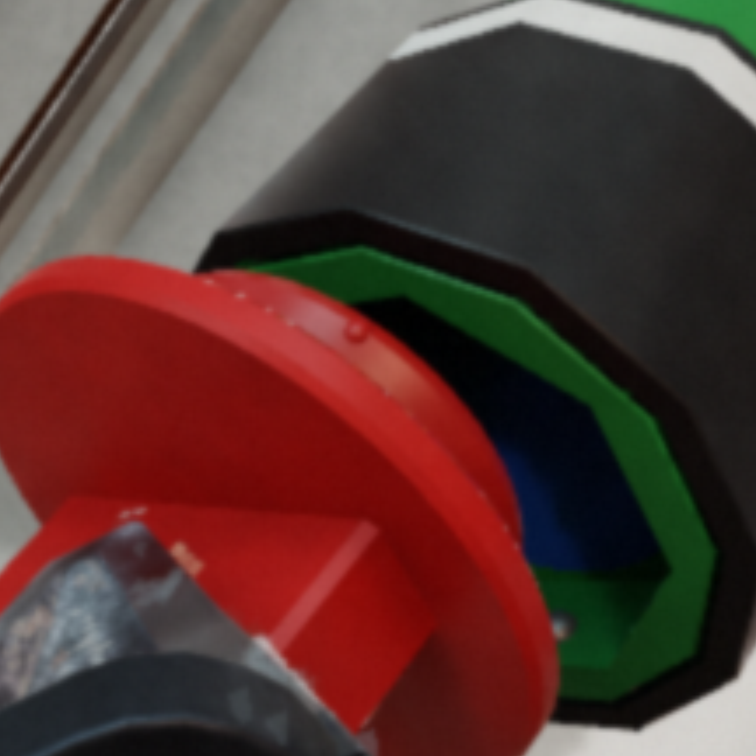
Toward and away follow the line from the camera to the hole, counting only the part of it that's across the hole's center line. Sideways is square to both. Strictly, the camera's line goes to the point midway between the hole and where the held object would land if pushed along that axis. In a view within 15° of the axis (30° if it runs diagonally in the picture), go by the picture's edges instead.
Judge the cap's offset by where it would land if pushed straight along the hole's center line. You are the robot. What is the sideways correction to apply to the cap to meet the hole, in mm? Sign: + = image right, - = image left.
+10.0 mm
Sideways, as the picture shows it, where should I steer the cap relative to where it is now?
Further right
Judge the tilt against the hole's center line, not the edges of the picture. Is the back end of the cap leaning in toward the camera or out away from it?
away
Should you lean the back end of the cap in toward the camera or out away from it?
toward
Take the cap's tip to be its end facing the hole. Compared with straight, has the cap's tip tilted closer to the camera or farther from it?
Closer to the camera.
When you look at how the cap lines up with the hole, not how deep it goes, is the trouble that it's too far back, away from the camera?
No
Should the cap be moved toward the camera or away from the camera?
away from the camera
